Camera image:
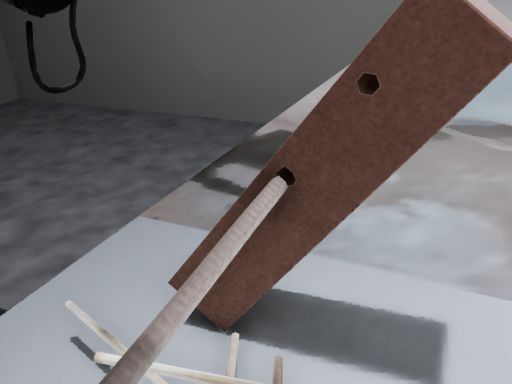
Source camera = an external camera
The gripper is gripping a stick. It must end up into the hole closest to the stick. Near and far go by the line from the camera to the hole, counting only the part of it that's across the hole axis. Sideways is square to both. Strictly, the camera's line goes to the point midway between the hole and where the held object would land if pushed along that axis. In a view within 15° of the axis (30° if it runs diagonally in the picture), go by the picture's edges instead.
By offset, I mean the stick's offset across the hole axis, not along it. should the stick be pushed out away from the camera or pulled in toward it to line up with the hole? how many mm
pulled in toward the camera, 3 mm
